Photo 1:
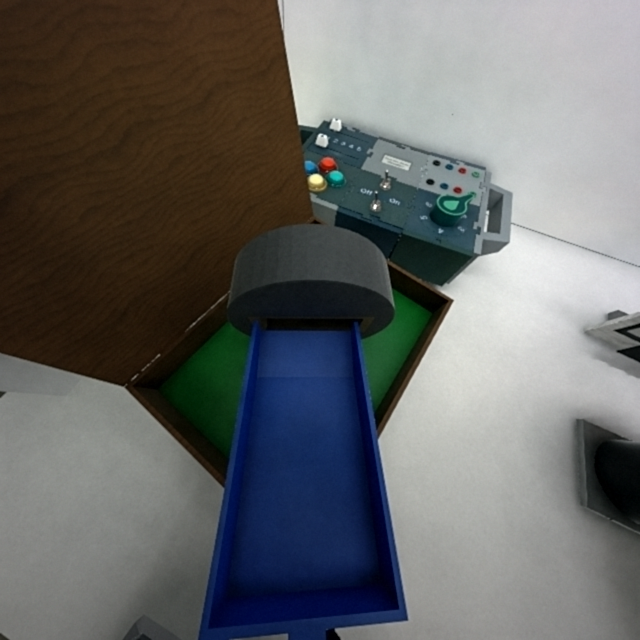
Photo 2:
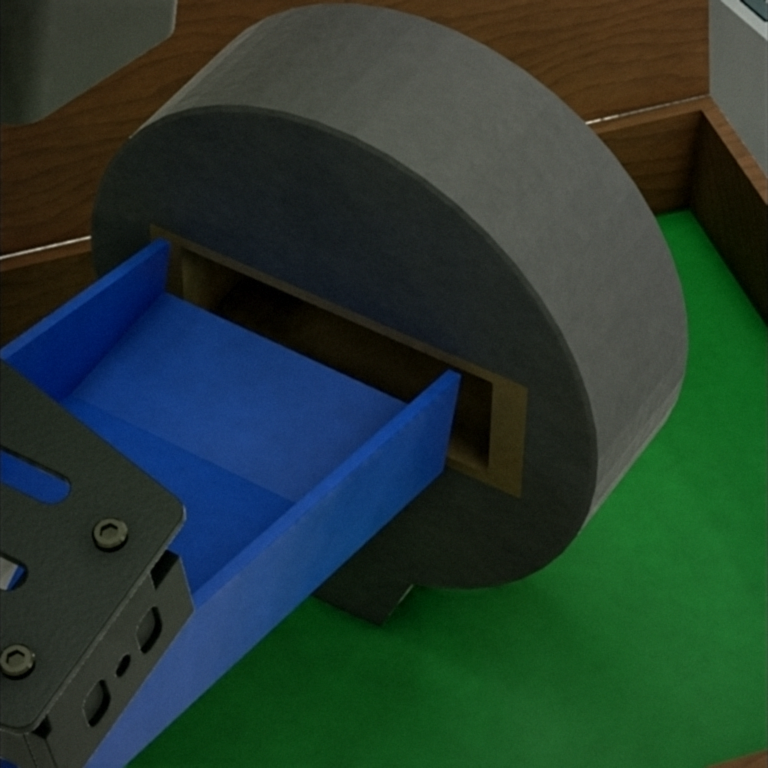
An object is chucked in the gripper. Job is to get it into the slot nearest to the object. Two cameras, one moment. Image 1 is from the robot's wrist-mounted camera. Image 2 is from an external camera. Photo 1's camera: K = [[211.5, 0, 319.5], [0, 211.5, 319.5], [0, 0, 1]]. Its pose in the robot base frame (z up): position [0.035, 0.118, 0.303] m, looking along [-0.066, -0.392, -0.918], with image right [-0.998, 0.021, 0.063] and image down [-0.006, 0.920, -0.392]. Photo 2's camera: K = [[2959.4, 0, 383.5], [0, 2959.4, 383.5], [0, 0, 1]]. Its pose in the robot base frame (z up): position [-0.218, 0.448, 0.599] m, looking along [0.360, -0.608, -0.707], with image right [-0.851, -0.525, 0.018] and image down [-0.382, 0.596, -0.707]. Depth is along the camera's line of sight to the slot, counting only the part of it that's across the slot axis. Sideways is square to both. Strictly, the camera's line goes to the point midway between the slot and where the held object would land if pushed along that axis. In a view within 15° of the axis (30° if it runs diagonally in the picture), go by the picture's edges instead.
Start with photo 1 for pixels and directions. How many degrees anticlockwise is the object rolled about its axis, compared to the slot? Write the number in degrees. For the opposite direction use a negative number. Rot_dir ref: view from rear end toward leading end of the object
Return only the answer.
-1
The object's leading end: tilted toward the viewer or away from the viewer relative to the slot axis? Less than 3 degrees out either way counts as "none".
away
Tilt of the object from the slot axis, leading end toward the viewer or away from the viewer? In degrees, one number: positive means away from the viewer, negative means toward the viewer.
12
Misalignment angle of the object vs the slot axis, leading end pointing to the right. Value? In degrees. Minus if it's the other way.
0
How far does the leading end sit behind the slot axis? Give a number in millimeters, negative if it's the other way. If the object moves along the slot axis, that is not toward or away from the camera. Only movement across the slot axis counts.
-5
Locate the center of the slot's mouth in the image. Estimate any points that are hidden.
(312, 325)
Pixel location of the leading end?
(306, 330)
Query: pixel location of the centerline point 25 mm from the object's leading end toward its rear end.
(306, 359)
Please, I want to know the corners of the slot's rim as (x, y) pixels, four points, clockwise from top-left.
(259, 318), (363, 318), (355, 331), (266, 331)
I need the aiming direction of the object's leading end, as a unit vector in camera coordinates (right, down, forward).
[-0.04, -0.82, 0.58]
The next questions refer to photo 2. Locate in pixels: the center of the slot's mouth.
(333, 359)
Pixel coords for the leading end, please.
(299, 353)
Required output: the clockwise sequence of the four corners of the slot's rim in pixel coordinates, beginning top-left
(181, 246), (493, 382), (488, 474), (185, 338)
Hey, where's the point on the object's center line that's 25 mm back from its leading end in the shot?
(237, 403)
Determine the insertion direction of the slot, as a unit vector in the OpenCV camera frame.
[0.53, -0.60, 0.61]
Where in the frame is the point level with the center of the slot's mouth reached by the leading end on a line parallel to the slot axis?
(315, 335)
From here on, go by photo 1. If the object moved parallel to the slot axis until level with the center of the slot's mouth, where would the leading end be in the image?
(306, 323)
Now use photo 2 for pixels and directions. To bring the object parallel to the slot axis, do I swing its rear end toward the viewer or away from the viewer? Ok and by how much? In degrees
11 degrees away
